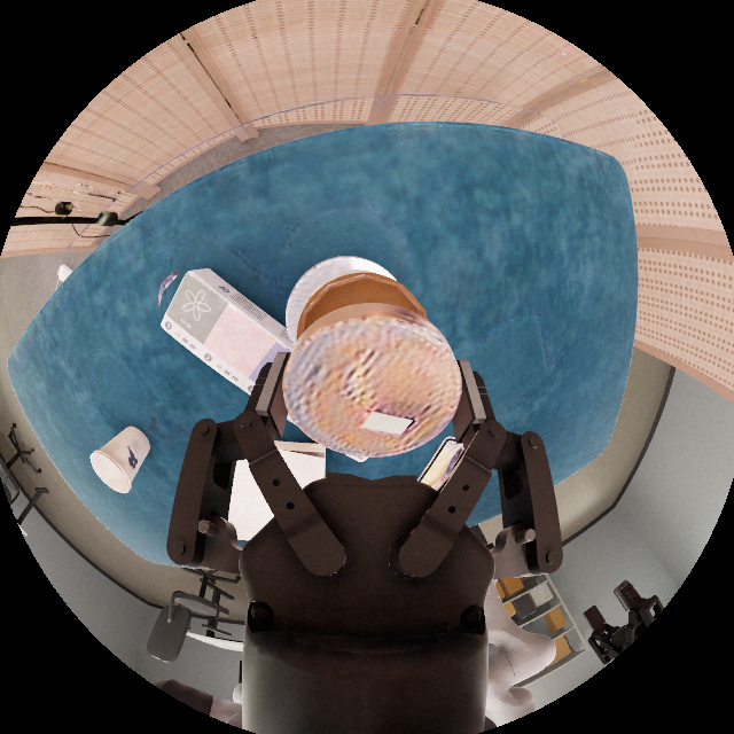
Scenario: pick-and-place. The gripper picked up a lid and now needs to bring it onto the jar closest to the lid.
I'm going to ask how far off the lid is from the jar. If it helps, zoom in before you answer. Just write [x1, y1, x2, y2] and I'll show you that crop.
[190, 190, 530, 530]
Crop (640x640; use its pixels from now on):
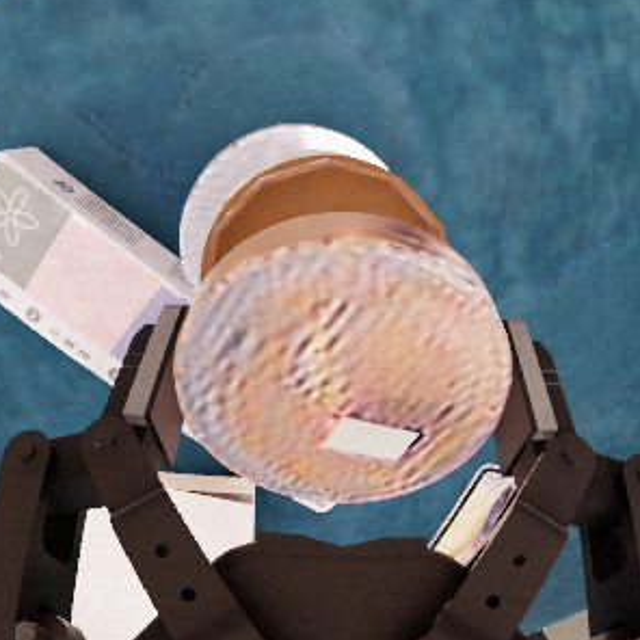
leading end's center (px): (342, 363)
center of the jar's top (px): (331, 293)
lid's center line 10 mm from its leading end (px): (342, 387)
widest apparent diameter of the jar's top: 255 px
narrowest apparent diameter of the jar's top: 239 px
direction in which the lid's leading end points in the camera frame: [0.01, -0.56, 0.83]
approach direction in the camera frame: [-0.13, -0.38, 0.91]
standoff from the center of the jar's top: 21 mm
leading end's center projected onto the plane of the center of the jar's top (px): (332, 332)
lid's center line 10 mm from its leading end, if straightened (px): (348, 380)
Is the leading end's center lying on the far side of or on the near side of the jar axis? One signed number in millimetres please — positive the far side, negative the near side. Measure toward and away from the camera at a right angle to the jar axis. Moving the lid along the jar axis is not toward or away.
+12
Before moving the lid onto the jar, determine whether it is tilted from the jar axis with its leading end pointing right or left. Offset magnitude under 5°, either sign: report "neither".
right
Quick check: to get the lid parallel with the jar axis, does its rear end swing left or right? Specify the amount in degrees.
right, 11°
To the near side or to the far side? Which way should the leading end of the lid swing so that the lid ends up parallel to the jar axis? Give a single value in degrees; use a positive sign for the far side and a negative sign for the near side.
+8
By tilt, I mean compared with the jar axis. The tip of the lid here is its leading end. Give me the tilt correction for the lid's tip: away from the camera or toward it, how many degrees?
Away from the camera, 8°
